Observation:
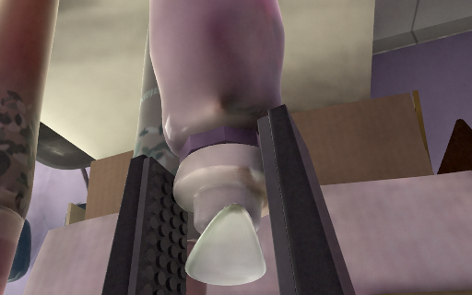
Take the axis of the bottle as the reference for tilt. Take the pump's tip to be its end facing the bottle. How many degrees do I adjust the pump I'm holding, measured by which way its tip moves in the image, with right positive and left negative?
-5°
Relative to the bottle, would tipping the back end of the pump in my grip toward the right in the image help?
Yes
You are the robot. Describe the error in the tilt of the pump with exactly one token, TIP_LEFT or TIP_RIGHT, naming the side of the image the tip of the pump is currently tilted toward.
TIP_RIGHT
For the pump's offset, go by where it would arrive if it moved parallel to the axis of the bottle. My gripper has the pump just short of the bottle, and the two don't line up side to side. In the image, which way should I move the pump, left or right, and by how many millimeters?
Left, 1.9 mm
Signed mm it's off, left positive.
-1.9 mm
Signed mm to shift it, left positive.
1.9 mm
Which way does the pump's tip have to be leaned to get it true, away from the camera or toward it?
Toward
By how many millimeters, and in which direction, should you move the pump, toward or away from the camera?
2.1 mm away from the camera
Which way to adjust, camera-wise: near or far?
Far.
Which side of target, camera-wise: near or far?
Near.
